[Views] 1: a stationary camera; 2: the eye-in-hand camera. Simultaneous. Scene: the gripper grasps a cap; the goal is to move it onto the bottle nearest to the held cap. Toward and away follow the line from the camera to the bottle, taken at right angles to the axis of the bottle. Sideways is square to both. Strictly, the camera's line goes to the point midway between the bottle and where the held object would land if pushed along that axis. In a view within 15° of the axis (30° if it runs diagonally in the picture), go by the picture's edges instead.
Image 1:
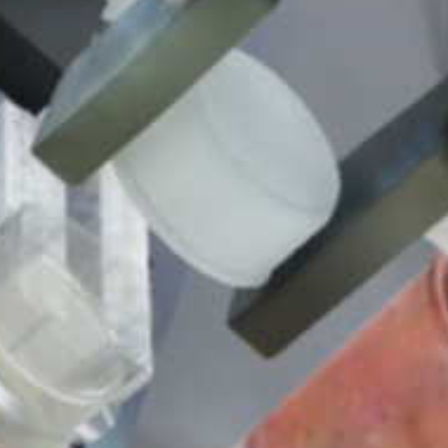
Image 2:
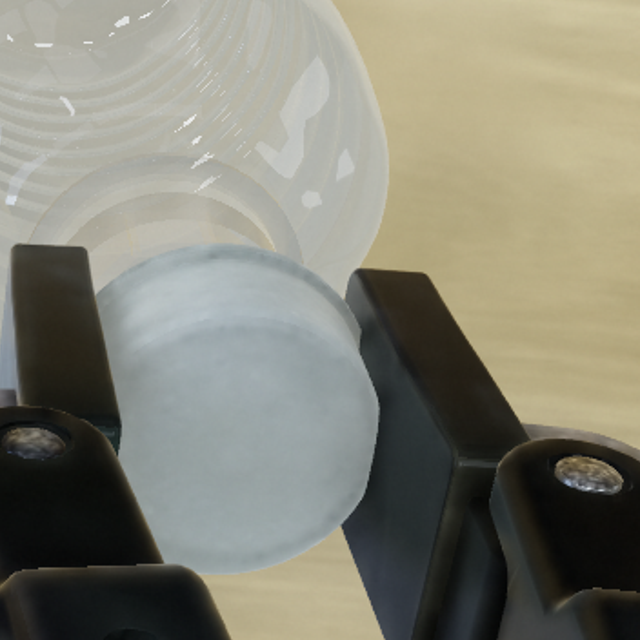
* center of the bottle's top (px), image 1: x=86, y=285
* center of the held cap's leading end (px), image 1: x=194, y=188
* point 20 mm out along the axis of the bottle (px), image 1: x=194, y=190
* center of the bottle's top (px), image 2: x=173, y=335
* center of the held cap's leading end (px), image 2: x=209, y=386
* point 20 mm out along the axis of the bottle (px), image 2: x=199, y=430
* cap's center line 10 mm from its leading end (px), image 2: x=226, y=440
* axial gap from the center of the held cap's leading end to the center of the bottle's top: 18.2 mm
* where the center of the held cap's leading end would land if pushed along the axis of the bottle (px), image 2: x=185, y=303
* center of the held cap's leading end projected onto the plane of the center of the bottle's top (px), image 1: x=96, y=273
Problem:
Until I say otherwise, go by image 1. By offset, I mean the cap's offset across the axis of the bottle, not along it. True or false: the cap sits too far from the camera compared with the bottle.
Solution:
True
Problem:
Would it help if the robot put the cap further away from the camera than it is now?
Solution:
No
